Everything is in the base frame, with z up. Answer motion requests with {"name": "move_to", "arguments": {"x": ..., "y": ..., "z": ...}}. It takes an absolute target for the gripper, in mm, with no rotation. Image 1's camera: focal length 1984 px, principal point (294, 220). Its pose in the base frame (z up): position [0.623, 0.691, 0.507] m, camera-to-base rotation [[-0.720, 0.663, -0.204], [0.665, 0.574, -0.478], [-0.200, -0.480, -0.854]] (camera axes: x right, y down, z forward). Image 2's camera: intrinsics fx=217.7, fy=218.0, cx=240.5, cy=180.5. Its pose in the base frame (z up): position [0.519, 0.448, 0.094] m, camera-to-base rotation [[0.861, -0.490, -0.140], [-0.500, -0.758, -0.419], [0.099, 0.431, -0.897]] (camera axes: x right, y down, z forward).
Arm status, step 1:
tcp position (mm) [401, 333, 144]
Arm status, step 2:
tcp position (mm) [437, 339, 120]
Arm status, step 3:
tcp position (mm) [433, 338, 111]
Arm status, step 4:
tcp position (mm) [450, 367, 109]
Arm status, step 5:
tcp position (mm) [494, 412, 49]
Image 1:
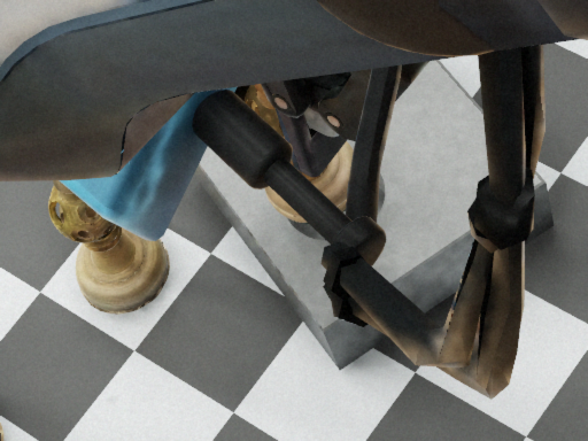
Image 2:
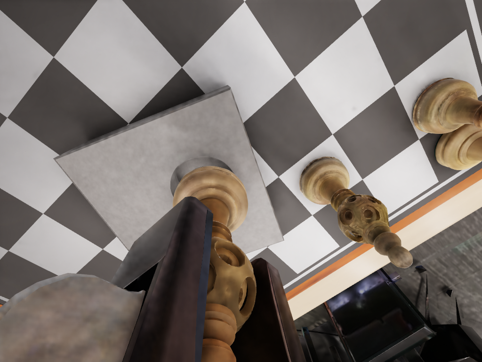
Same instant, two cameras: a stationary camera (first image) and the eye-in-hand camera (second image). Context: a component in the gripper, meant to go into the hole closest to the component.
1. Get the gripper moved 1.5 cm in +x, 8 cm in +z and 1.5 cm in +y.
{"name": "move_to", "arguments": {"x": 509, "y": 427, "z": 129}}
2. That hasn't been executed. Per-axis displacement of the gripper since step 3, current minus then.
[61, 74, -62]
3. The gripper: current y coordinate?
412 mm
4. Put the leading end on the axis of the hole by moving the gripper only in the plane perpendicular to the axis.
{"name": "move_to", "arguments": {"x": 489, "y": 411, "z": 49}}
